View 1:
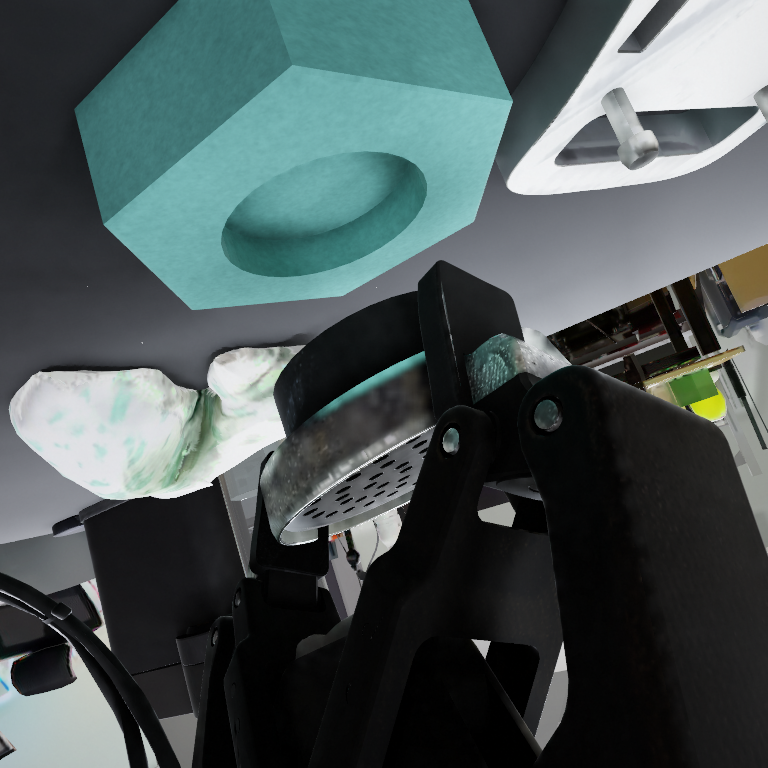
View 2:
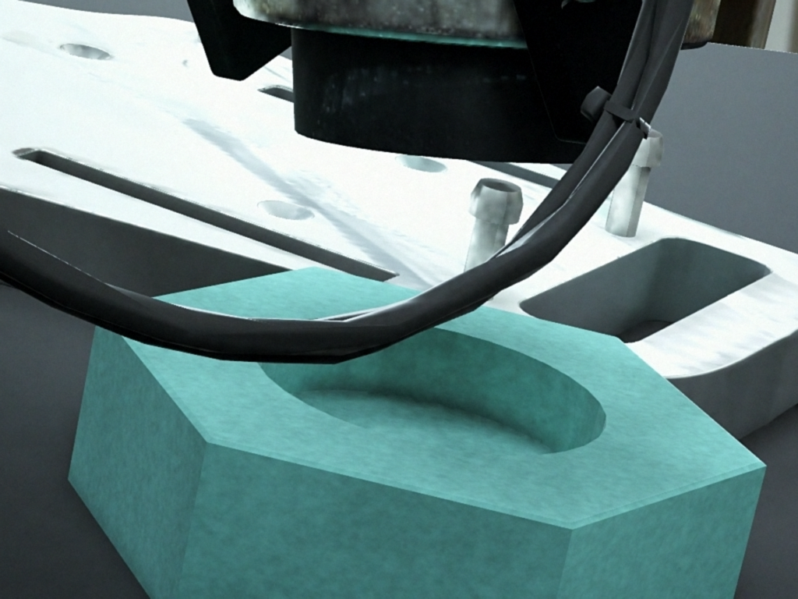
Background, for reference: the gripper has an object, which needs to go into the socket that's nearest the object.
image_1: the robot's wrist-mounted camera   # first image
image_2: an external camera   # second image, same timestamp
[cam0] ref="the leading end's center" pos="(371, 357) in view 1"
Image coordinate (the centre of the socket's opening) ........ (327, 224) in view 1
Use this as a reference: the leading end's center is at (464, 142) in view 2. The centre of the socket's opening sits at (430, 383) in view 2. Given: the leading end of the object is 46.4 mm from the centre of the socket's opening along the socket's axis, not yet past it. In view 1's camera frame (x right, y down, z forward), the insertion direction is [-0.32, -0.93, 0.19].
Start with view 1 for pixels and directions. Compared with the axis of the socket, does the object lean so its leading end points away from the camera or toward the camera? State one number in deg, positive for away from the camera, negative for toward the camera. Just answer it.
8
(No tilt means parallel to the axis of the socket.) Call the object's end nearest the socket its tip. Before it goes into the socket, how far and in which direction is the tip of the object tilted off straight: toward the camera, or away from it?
8° away from the camera
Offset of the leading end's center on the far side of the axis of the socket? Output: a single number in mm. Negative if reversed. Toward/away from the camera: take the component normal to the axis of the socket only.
-3
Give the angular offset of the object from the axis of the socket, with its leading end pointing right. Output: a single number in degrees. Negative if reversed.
-9
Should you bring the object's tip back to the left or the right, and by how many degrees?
The right, 9°
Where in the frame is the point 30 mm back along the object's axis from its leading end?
(420, 445)
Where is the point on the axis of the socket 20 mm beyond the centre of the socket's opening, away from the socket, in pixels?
(346, 280)
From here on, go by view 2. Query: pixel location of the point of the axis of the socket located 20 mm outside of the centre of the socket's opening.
(452, 282)
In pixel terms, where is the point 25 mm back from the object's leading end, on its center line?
(473, 4)
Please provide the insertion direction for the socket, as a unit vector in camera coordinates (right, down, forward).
[-0.20, 0.93, 0.30]
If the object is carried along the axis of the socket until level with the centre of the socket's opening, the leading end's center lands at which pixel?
(413, 379)
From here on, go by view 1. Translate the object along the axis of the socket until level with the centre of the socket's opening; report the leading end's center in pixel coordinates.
(324, 219)
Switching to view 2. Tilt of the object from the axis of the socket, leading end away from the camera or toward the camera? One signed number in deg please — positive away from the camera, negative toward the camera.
-9
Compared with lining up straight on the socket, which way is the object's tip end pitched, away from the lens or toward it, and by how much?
Toward the lens, 9°
